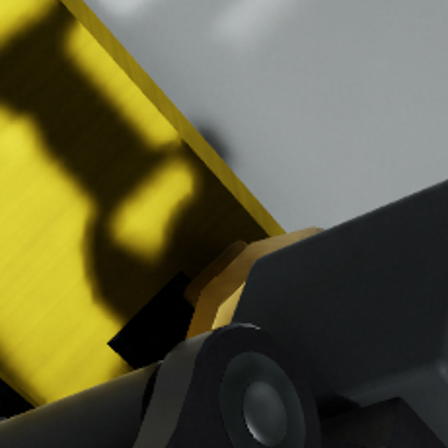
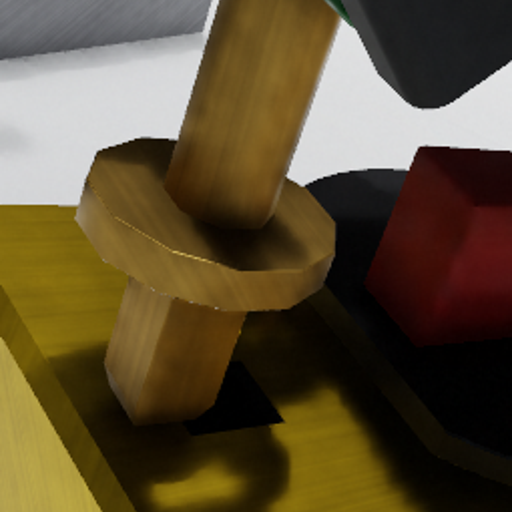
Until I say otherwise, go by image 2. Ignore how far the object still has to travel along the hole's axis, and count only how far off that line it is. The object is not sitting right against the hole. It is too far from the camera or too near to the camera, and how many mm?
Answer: Too near to the camera, by 6 mm.
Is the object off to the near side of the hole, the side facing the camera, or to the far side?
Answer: near
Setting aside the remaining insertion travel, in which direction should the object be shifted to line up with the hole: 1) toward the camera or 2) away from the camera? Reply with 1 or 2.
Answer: 2
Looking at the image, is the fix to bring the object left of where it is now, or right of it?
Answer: The fix is to bring it right.
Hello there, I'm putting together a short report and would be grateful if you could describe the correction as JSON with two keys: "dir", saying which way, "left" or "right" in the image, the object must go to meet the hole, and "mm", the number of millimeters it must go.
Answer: {"dir": "right", "mm": 6}
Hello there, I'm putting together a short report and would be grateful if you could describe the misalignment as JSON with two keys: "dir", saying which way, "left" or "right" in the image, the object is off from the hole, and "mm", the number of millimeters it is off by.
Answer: {"dir": "left", "mm": 6}
